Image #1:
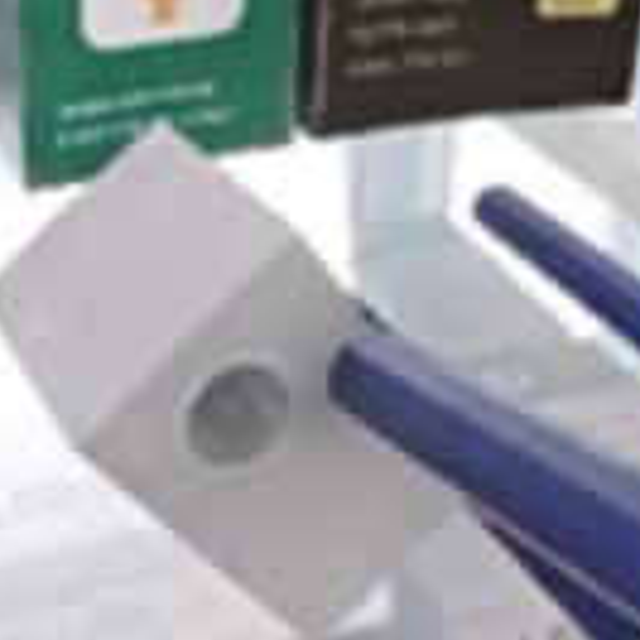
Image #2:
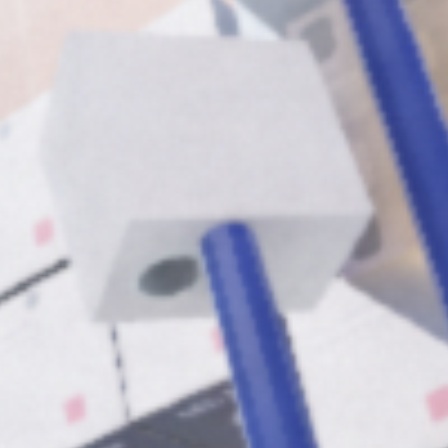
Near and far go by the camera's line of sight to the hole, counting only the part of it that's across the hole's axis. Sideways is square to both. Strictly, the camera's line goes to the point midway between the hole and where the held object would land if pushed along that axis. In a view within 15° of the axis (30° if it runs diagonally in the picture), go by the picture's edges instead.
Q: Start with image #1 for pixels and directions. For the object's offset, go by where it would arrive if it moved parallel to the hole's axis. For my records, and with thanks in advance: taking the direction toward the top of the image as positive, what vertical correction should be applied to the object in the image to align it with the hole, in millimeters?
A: -10 mm

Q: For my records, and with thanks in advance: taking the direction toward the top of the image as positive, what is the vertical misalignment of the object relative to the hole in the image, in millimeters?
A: +10 mm

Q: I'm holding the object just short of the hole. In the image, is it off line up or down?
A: up

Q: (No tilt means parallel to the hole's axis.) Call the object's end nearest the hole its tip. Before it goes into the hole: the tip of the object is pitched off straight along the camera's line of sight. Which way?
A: Away from the lens

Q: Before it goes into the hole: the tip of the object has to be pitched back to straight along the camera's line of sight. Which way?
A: Toward the lens

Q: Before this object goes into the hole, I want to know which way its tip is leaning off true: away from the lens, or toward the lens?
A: Away from the lens

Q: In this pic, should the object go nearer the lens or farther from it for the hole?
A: Nearer

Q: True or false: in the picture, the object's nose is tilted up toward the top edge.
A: False

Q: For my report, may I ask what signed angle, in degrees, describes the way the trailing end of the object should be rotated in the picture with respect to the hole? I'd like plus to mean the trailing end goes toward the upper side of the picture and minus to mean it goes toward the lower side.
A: -6°

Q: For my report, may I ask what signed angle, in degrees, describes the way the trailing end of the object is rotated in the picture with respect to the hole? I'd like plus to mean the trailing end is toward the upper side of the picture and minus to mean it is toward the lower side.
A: +6°
